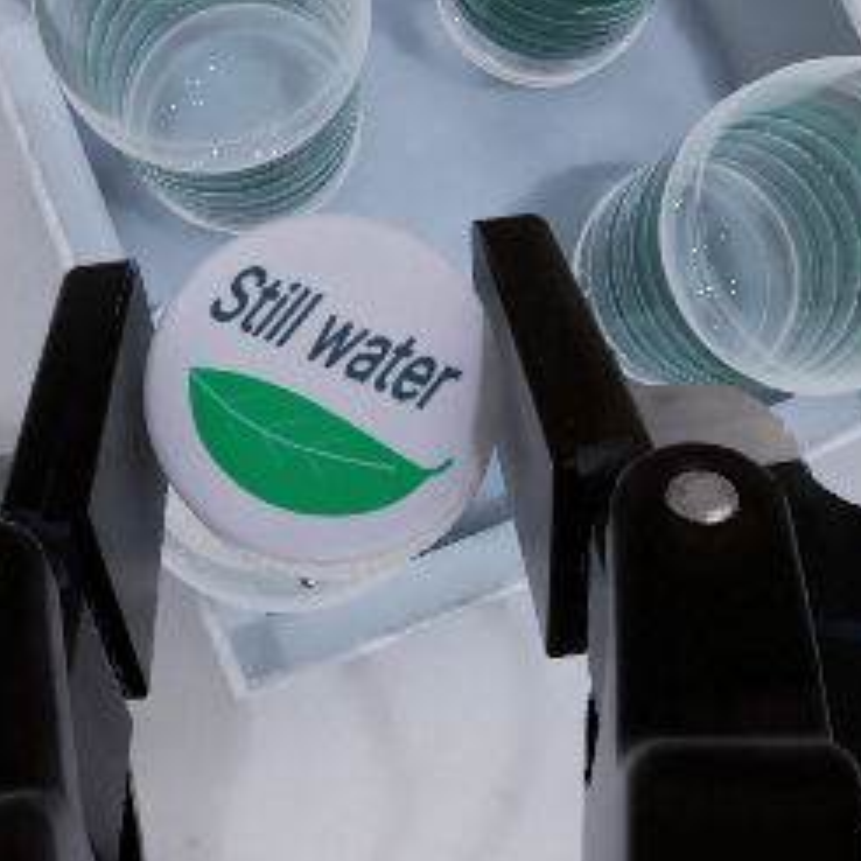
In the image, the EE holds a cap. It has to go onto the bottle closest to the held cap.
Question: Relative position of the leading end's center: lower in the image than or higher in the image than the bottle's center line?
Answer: Higher
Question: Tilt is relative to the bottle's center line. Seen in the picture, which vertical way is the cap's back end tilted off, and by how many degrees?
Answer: Up, 12°
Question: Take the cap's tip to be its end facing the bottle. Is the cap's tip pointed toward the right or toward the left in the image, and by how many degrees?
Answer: Toward the right, 2°
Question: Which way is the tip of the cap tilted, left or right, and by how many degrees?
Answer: Right, 2 degrees
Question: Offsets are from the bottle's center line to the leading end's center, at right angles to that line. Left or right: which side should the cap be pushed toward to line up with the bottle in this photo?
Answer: left
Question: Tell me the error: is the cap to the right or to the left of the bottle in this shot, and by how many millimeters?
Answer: To the right, 8 millimeters
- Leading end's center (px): (329, 415)
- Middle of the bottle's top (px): (253, 456)
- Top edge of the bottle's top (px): (253, 339)
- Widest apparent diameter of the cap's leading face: 327 px
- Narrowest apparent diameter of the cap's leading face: 318 px
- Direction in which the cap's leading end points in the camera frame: [0.13, 0.22, 0.97]
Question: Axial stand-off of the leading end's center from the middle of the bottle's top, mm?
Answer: Hard to tell when looking along the axis: about 8 to 21 mm. A side view would settle it.
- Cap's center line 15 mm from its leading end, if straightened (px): (328, 418)
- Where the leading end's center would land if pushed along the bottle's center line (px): (330, 413)
